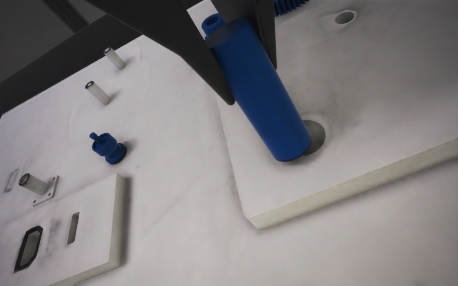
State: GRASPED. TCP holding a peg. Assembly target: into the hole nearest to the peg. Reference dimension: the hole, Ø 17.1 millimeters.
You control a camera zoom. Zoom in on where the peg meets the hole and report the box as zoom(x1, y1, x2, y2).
zoom(150, 0, 400, 250)
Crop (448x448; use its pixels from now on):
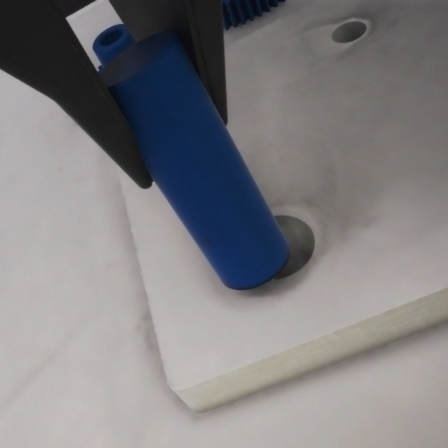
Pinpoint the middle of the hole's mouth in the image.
[273, 246]
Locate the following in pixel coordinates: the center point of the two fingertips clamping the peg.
[165, 144]
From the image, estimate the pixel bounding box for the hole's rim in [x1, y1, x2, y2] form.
[235, 215, 314, 279]
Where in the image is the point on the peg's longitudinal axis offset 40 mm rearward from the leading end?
[160, 106]
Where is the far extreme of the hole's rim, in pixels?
[261, 219]
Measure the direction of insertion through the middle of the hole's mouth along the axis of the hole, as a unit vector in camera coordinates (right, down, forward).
[0.41, 0.56, 0.72]
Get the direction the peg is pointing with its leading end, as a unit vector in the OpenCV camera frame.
[0.51, 0.67, 0.53]
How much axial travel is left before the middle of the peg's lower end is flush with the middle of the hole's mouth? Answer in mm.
4 mm
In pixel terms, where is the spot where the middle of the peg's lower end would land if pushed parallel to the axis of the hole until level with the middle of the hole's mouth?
[259, 273]
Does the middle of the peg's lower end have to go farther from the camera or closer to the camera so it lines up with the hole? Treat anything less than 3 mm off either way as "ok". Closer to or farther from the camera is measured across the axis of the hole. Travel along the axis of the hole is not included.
Farther
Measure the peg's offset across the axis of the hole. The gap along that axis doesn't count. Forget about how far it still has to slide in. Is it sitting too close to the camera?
Yes
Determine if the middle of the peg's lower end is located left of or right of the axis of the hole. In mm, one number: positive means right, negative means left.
-5
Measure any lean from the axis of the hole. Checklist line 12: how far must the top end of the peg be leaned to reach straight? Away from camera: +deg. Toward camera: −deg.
-13°
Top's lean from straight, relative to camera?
13° away from the camera.
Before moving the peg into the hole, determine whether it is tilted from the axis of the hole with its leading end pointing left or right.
Right
